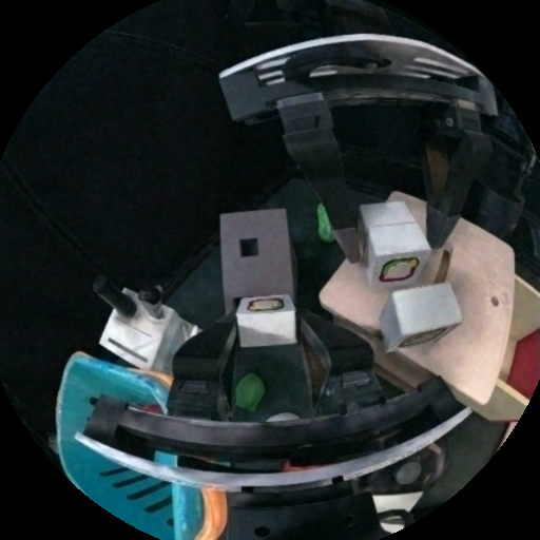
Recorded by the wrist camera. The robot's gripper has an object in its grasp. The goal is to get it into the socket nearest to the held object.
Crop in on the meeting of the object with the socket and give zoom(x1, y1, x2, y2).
zoom(210, 250, 320, 360)
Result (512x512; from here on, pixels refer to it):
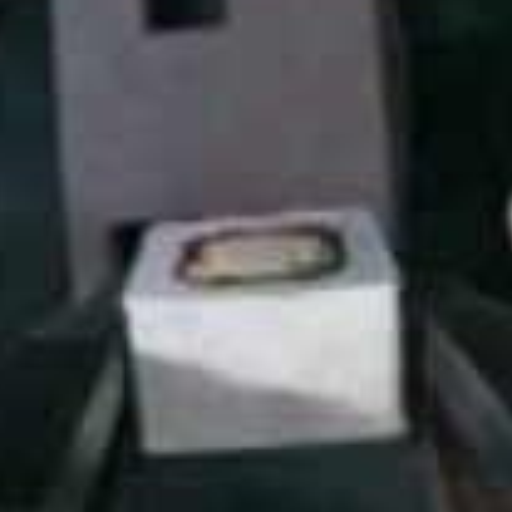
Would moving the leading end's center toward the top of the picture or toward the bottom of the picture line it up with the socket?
Down
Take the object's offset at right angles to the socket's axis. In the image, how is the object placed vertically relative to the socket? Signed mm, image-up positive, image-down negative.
+3.9 mm
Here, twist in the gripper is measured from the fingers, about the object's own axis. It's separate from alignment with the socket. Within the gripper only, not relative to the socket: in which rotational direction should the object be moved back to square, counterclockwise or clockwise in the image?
Clockwise
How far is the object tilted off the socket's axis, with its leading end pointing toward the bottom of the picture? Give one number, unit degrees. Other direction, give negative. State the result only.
-13
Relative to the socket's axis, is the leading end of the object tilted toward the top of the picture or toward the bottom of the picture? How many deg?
13° up
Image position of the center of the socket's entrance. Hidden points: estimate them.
[204, 276]
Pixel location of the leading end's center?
[264, 278]
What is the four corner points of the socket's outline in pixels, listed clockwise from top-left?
[105, 223], [293, 209], [303, 328], [116, 340]
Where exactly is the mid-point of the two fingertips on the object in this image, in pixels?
[263, 283]
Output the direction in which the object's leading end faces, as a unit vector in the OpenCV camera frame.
[-0.03, -0.15, 0.99]
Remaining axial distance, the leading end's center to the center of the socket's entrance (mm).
Unclear from nearly end-on: about 27 to 48 mm. A side view would settle it.
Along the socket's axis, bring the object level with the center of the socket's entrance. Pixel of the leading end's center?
[265, 258]
